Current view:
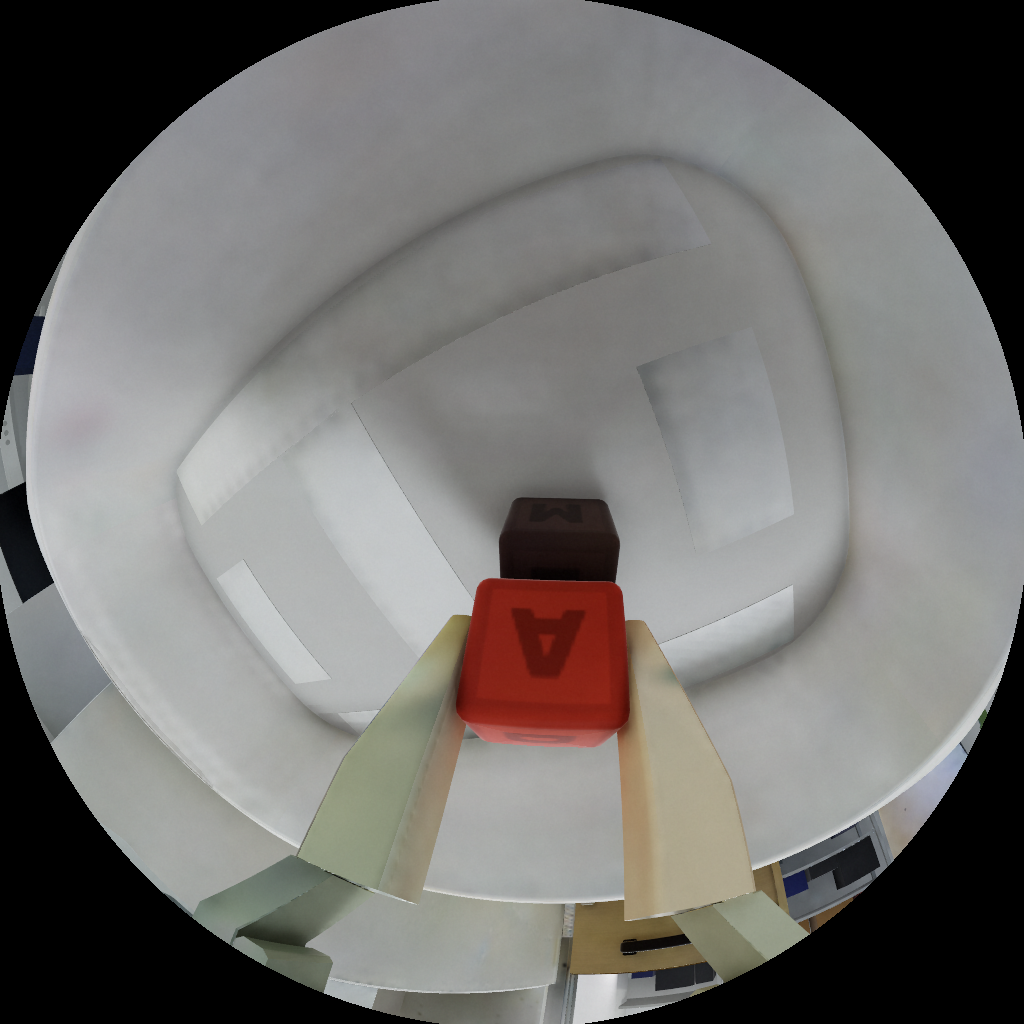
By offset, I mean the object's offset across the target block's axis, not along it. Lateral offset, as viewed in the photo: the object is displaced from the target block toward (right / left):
Left
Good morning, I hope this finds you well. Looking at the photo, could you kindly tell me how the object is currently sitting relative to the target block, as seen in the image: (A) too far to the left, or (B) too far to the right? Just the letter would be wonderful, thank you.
A
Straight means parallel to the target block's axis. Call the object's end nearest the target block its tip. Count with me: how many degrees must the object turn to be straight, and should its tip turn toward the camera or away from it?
24 degrees, away from the camera.
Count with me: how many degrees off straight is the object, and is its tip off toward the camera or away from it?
24 degrees, toward the camera.
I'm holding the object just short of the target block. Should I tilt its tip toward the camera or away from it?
Away from the camera.
